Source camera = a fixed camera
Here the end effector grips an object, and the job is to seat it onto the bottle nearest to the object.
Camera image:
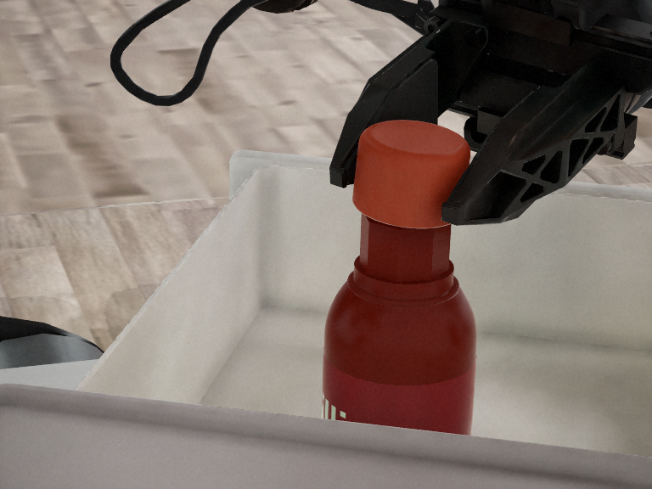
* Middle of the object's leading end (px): (407, 206)
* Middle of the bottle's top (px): (405, 214)
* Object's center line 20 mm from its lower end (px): (415, 138)
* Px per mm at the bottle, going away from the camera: 1.2
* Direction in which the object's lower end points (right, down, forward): [-0.10, 0.91, 0.41]
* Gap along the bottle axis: 3.4 mm
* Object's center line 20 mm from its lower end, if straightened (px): (410, 136)
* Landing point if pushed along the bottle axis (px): (406, 217)
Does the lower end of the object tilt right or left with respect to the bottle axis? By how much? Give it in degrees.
Left, 4 degrees
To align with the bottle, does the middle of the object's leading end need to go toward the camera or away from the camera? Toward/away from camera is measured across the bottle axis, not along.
Away
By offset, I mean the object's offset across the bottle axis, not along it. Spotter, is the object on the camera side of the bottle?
Yes
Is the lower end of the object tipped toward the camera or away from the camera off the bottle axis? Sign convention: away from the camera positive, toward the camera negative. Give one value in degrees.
3
